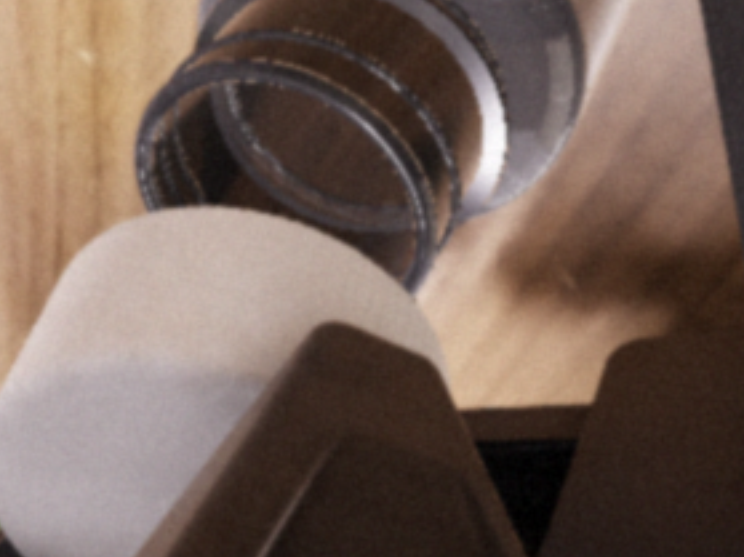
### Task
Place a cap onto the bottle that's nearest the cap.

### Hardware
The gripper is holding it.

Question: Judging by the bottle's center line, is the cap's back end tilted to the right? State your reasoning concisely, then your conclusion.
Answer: Leading end at (241, 369)
10 mm back along its center line: (214, 450)
If it were straight, that would be at (191, 447)
The difference has a component of 20.6 px to the right
At about 11.79 px/mm, that's 20.6 / 11.79 = 1.7 mm
Its back end leans asin(1.7 / 10) = 10° that way, so its leading end points to the left
=> Yes

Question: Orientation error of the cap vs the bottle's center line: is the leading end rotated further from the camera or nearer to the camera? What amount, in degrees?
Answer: 8° further

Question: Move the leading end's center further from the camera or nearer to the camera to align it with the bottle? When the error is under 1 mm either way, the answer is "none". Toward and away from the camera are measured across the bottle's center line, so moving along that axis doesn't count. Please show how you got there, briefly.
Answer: Leading end at (241, 369), bottle at (273, 208)
Gap along the axis ≈ 17.8 mm
Pushed straight on, it lands at (316, 252)
Its miss has a component of 12.4 px further from the camera
Scale that way ≈ 6.91 px/mm
Offset = 12.4 / 6.91 = 1.8 mm
=> Nearer

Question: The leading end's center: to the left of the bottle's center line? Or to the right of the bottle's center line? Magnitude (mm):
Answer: 6.1 mm right
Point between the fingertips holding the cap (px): (192, 448)
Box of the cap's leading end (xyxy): [50, 204, 451, 505]
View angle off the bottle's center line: 45°
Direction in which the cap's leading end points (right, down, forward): [0.30, -0.60, 0.74]
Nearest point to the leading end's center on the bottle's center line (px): (192, 321)
